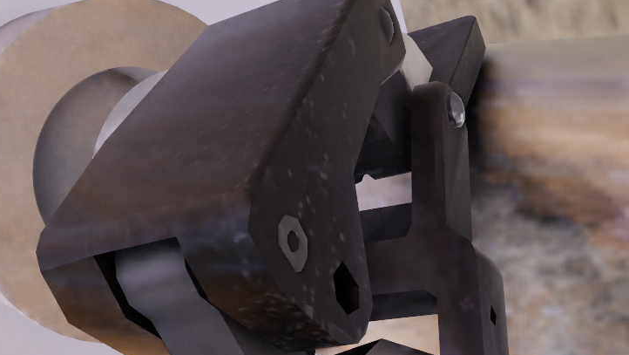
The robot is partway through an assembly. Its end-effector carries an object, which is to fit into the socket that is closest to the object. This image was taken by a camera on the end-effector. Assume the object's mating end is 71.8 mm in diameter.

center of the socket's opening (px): [130, 170]
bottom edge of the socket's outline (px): [115, 273]
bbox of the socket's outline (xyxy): [32, 66, 218, 272]
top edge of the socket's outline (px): [145, 68]
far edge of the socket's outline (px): [217, 182]
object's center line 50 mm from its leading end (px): [275, 190]
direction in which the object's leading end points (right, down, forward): [-0.48, -0.06, 0.87]
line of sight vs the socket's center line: 27°
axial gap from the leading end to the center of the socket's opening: 34 mm
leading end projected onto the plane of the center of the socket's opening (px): [140, 168]
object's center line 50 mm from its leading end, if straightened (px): [277, 187]

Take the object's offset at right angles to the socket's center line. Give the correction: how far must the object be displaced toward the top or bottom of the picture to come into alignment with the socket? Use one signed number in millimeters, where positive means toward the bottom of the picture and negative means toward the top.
+1 mm

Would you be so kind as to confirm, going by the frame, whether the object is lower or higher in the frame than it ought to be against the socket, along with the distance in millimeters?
Higher, 1 mm

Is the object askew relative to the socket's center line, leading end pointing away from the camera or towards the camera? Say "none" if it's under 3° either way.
none

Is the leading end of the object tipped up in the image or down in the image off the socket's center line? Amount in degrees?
up, 1°

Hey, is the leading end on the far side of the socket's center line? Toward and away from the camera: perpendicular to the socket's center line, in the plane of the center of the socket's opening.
yes
